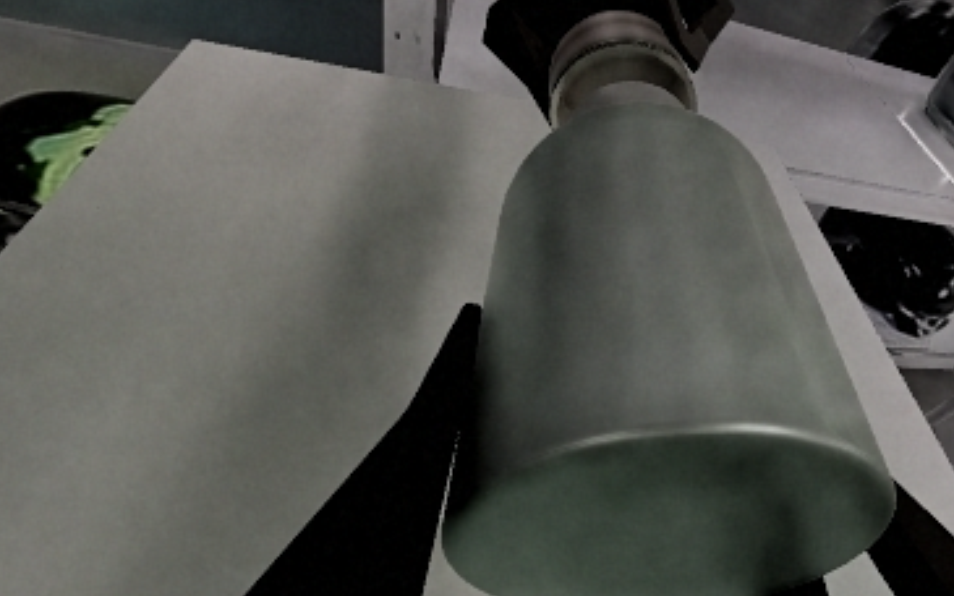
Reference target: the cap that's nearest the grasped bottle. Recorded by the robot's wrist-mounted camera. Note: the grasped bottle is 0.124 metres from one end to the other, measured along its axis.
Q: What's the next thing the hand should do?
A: Tilt the grasped bottle's rear end 3° right and 3° farther from the camera, pivoting on its leading end. Then slide it straight in.
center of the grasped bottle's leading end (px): (629, 141)
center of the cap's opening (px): (624, 115)
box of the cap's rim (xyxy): [556, 50, 691, 170]
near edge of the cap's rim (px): (612, 51)
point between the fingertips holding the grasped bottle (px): (632, 348)
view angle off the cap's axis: 32°
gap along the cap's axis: 16.3 mm
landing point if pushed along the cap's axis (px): (624, 114)
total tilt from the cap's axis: 4°
